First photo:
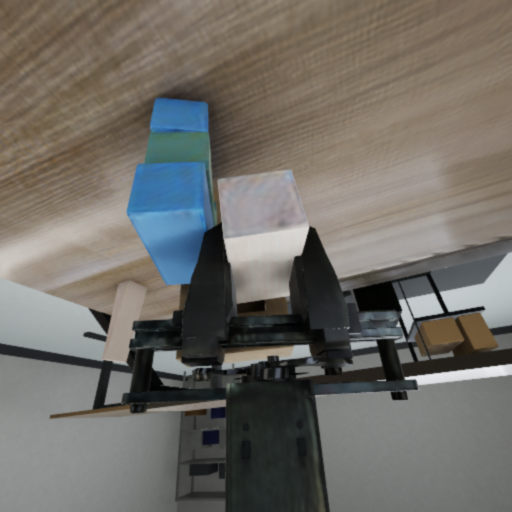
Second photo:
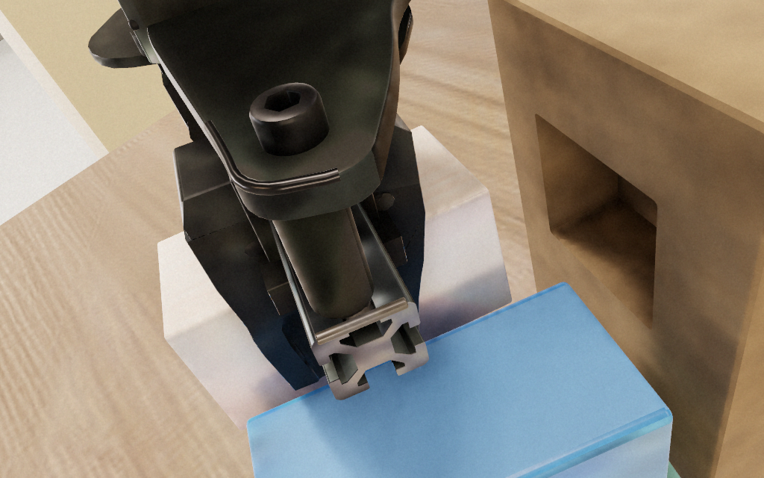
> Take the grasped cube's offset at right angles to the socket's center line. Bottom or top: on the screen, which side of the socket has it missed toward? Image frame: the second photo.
top

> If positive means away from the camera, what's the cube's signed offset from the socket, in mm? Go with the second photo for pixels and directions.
+8.0 mm

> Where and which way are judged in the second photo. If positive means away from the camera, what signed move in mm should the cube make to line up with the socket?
-8.0 mm

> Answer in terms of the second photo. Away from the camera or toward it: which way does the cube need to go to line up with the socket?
toward
